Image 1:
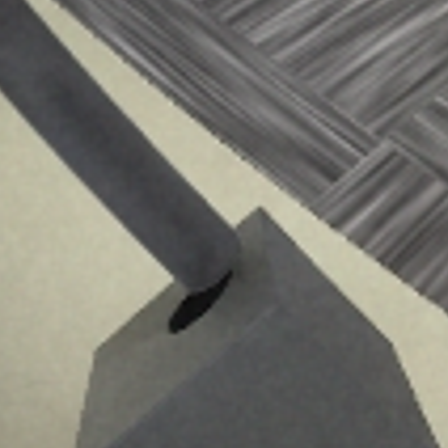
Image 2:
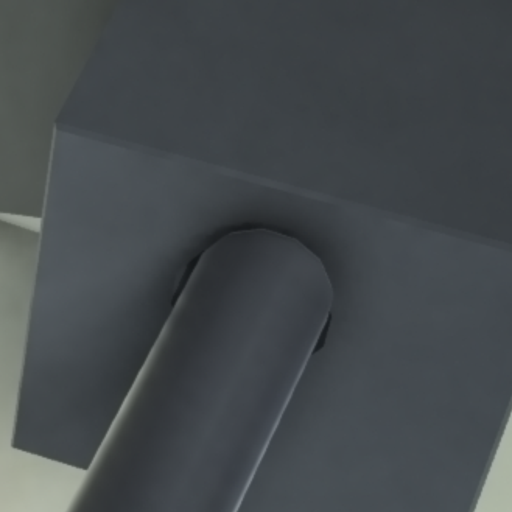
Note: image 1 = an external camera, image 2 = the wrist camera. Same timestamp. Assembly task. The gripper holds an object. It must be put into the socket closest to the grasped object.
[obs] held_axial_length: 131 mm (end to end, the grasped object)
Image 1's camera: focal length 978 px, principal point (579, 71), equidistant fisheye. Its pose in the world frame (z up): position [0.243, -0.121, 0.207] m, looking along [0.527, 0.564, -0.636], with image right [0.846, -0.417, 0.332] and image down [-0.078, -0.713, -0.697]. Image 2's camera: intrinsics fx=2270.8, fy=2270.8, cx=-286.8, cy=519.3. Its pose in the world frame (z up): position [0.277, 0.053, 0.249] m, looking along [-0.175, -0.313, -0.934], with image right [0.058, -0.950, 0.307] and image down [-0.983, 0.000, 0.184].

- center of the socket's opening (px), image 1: (199, 300)
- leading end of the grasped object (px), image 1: (220, 270)
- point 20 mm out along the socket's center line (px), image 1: (104, 199)
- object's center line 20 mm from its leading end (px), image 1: (122, 168)
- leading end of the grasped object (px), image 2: (271, 273)
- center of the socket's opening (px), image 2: (249, 309)
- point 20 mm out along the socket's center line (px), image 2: (181, 473)
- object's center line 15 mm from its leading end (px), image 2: (208, 397)
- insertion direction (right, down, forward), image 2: [0.41, -0.69, 0.60]
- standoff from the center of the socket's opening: 1.6 mm
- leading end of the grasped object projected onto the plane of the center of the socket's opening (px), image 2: (276, 261)
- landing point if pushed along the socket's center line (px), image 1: (228, 277)
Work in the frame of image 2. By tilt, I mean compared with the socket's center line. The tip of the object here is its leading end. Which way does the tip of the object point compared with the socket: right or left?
Right
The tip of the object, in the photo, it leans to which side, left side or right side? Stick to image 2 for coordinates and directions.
right
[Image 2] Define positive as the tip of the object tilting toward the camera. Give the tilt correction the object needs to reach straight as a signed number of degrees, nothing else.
-2
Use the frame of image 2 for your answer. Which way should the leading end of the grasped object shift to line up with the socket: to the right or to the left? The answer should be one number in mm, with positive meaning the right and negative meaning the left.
-0.5
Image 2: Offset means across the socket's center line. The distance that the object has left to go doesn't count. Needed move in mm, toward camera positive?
-5.9 mm
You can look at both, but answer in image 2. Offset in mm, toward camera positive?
5.9 mm
